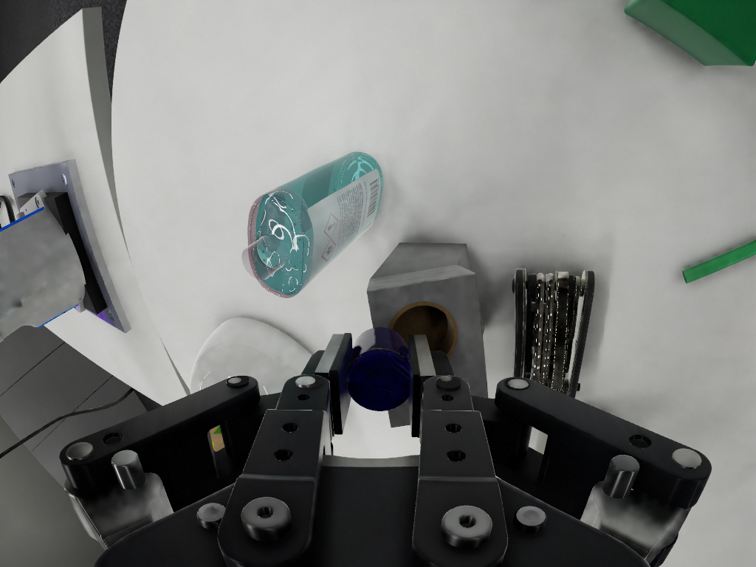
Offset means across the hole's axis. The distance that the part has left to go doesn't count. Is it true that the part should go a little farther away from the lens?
No

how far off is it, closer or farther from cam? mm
farther, 1.7 mm

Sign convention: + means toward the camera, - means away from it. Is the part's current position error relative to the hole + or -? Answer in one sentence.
The error is -.

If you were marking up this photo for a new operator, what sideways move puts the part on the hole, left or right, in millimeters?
Right, 18.3 mm

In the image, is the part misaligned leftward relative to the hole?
Yes

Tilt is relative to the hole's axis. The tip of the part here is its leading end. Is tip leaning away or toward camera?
toward
